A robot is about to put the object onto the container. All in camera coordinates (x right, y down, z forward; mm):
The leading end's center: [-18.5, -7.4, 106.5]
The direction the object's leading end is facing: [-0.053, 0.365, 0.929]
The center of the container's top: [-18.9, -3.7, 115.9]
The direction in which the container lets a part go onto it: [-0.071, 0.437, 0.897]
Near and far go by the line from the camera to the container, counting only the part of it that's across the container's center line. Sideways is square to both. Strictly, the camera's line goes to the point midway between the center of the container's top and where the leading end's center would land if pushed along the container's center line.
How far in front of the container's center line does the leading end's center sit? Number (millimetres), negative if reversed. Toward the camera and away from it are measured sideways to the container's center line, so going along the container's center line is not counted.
0.8
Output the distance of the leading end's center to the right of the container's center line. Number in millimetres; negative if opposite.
-0.5
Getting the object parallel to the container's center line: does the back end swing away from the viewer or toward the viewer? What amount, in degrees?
4° away
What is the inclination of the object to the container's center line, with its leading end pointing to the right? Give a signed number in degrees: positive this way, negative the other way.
2
